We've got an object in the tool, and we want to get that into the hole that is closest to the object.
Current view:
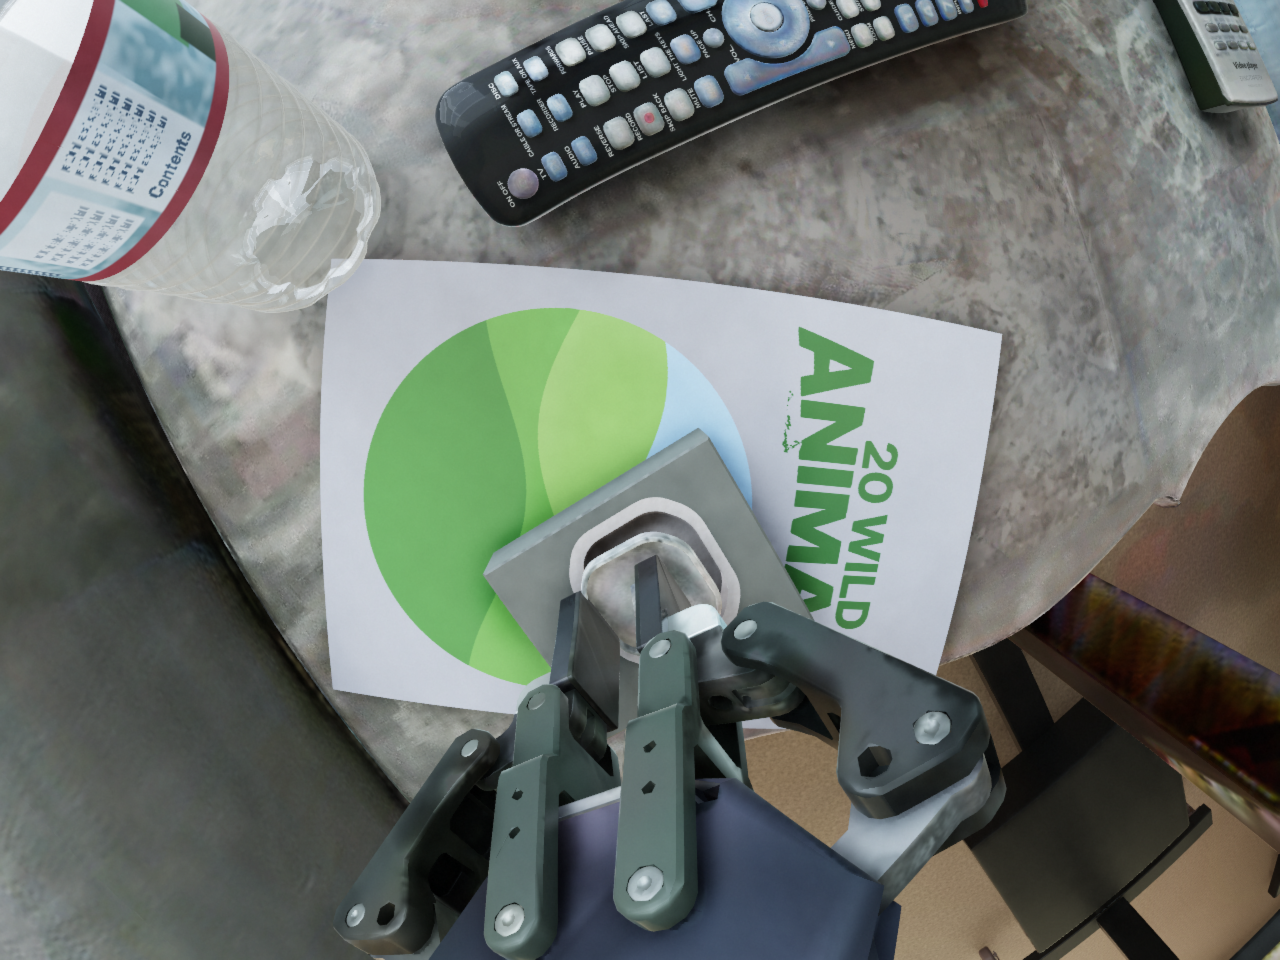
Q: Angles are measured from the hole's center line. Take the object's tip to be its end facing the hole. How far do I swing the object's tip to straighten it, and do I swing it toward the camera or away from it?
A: 15°, away from the camera
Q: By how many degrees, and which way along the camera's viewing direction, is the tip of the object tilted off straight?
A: 15° toward the camera
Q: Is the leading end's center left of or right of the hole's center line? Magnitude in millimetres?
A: left, 1.7 mm
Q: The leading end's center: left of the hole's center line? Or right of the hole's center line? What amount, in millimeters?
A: left, 1.7 mm
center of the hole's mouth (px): (656, 586)
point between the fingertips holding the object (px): (627, 602)
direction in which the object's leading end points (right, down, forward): [-0.08, -0.44, 0.89]
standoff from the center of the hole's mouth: 7.3 mm
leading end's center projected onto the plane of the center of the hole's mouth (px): (650, 585)
